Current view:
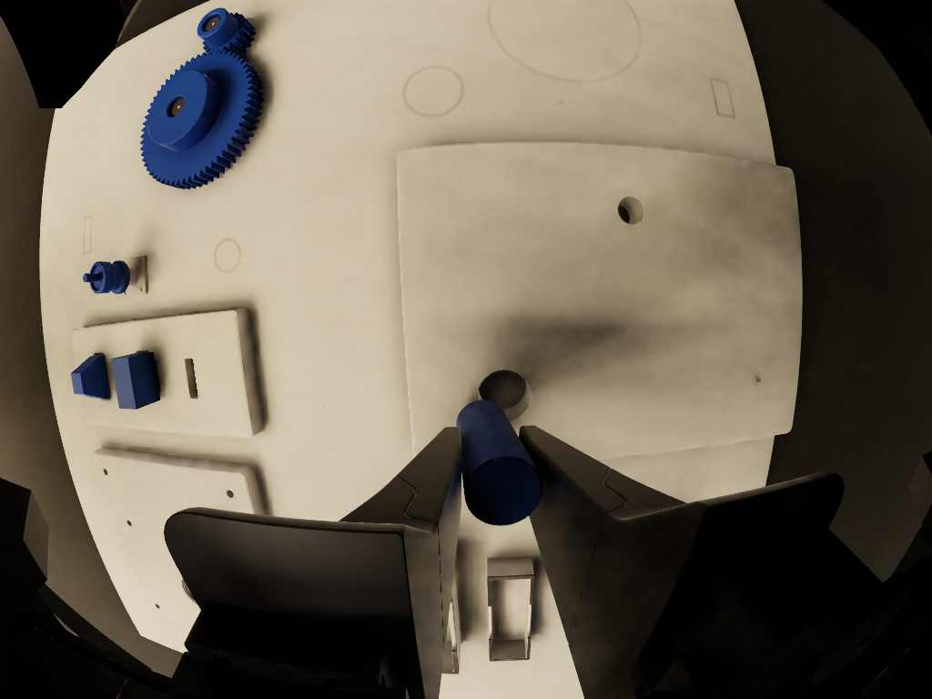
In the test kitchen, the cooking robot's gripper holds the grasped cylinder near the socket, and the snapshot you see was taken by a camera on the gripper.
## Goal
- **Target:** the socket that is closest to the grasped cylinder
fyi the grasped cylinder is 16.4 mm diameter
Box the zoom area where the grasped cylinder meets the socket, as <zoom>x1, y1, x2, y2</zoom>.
<zoom>350, 320, 590, 560</zoom>
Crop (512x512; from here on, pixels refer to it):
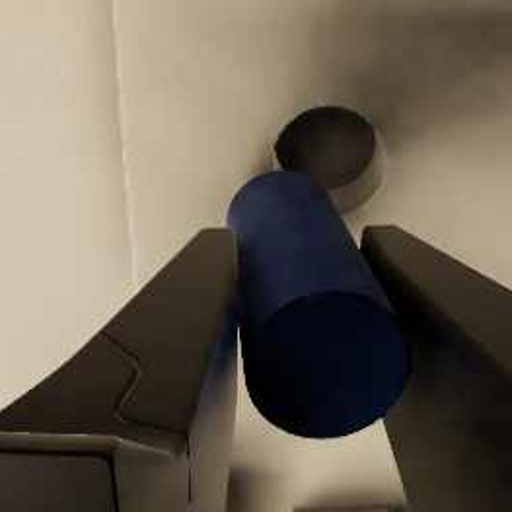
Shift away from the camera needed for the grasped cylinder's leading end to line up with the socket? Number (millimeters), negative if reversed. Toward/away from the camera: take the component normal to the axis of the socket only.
-8.2
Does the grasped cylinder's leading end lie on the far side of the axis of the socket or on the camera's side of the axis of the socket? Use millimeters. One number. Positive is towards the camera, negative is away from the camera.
-8.2
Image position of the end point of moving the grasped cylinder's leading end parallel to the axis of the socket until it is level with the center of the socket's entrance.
(281, 217)
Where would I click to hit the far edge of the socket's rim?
(332, 215)
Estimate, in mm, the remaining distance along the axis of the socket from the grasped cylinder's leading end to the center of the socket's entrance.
Can't tell exactly from nearly end-on: roughly 0 to 8 mm. A side view would help.
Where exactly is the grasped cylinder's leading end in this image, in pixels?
(281, 222)
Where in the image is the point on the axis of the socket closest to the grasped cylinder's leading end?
(329, 165)
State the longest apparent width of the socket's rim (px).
113 px
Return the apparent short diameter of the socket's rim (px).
107 px
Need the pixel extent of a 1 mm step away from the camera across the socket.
6.5
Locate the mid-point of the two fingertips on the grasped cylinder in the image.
(286, 266)
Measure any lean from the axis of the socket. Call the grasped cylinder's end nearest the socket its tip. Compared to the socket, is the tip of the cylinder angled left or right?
Left.
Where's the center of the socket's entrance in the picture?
(329, 161)
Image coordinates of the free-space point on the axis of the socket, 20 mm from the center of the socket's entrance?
(336, 201)
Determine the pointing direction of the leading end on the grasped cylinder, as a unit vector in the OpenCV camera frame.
[-0.06, -0.12, 0.99]
